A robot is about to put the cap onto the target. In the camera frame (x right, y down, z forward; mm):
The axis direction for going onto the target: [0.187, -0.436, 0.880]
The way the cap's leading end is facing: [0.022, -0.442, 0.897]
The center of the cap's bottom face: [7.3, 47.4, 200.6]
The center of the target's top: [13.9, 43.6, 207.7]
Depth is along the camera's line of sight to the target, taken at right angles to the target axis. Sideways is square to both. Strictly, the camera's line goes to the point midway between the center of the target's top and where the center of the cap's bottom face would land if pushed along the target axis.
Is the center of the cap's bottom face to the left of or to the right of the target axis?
Left

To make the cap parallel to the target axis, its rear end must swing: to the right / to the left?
Left

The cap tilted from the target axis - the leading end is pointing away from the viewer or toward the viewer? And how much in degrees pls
Away, 2 deg

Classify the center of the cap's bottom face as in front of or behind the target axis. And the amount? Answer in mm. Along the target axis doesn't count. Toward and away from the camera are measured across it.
Behind, 1.0 mm
